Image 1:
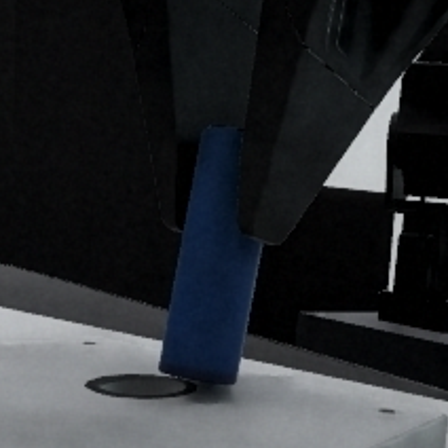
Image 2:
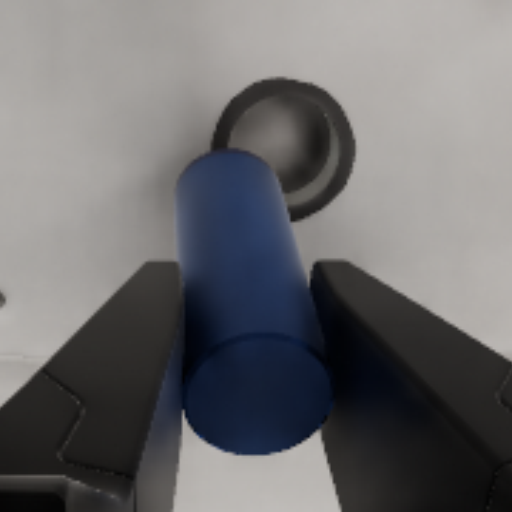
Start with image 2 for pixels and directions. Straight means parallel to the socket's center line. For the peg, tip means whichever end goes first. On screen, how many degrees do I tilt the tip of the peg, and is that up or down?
11°, down
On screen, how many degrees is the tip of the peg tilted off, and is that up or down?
11°, up
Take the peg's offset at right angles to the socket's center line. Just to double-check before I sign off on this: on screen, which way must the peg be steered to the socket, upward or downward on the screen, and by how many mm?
Upward, 6.6 mm
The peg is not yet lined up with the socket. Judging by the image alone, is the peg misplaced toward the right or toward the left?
Toward the left
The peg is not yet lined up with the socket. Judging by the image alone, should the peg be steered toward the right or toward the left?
Toward the right
